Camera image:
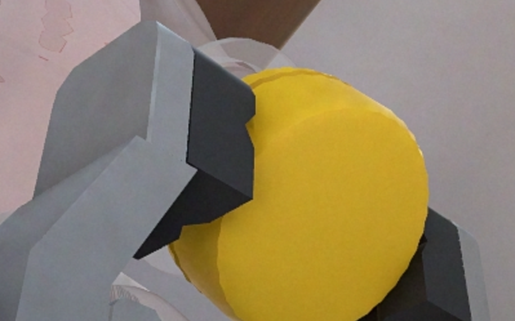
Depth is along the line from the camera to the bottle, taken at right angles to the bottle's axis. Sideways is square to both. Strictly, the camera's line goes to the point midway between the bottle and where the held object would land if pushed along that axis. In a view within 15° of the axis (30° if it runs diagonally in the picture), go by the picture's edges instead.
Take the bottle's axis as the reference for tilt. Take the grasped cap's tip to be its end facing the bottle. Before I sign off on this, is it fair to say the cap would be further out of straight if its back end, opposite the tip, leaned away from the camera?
No

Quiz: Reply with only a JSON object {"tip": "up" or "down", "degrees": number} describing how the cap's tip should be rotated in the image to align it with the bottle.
{"tip": "down", "degrees": 7}
